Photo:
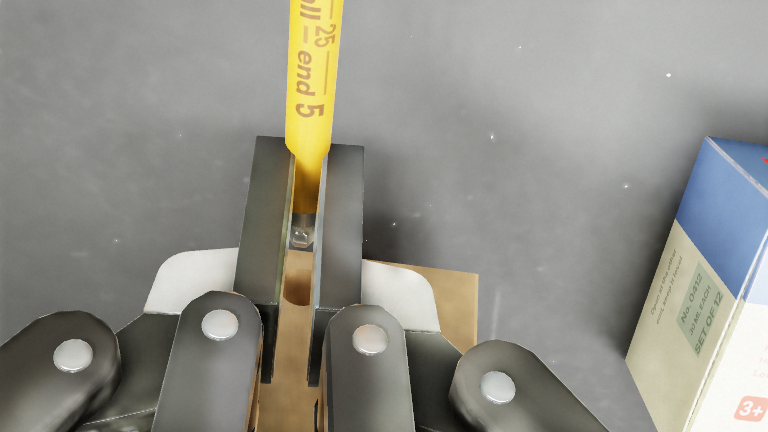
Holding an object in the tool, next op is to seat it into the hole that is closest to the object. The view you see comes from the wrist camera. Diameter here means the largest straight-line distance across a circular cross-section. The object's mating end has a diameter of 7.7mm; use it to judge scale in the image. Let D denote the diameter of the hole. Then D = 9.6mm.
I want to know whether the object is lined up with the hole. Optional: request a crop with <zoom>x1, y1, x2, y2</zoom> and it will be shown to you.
<zoom>200, 100, 440, 340</zoom>
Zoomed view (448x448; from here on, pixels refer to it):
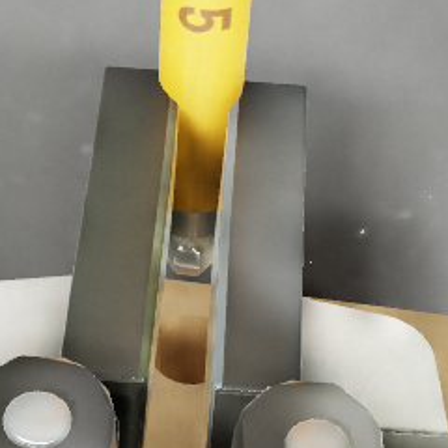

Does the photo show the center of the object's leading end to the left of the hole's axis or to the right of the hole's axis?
Left

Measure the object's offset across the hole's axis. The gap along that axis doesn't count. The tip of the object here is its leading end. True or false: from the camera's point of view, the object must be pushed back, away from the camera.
True

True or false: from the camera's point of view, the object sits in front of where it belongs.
True

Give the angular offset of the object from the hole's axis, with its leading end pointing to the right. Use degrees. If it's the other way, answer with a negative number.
-0.6

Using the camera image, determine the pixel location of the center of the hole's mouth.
[191, 348]

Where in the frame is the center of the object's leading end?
[189, 261]

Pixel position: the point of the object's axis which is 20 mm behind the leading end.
[197, 121]

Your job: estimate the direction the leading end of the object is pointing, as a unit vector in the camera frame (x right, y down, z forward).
[-0.11, 0.67, 0.74]

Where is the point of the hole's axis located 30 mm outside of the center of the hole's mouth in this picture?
[200, 178]

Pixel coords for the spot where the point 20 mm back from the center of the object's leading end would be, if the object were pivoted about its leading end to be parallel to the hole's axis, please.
[195, 131]

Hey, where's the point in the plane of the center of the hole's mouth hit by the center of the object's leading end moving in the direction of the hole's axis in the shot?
[184, 377]
